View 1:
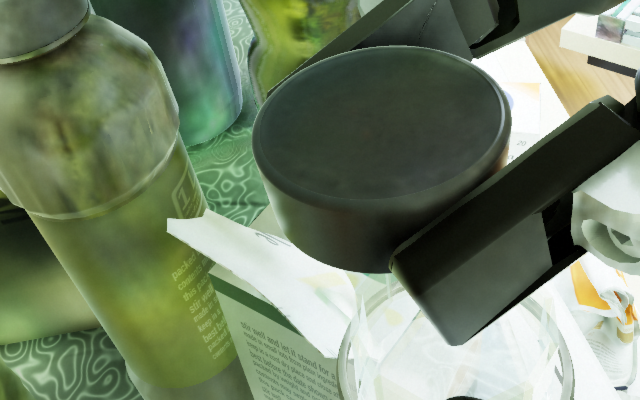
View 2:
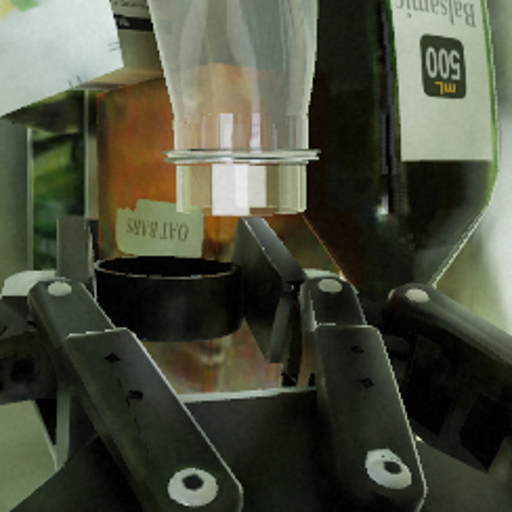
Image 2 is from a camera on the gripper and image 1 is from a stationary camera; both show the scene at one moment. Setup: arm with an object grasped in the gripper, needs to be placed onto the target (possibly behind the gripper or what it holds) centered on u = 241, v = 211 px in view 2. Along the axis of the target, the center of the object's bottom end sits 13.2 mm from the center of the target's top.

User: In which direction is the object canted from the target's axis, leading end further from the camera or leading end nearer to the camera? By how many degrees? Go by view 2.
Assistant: nearer, 0.6°
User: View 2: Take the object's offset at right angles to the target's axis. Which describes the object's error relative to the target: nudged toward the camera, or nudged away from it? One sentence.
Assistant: It's nudged toward the camera.
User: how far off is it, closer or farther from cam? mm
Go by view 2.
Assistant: closer, 5 mm
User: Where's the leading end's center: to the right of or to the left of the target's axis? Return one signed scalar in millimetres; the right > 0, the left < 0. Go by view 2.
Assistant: -19
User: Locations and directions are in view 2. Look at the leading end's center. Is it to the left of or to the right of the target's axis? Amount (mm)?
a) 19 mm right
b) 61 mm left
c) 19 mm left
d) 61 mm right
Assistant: c
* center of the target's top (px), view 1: (451, 315)
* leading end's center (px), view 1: (385, 186)
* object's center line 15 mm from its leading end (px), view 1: (377, 116)
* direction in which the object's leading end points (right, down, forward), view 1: [0.15, 0.69, 0.70]
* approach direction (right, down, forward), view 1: [0.14, 0.70, 0.70]
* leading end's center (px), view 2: (166, 264)
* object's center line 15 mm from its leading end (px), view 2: (165, 322)
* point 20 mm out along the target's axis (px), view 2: (239, 288)
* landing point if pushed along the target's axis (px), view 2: (166, 212)
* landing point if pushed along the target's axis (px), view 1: (391, 238)
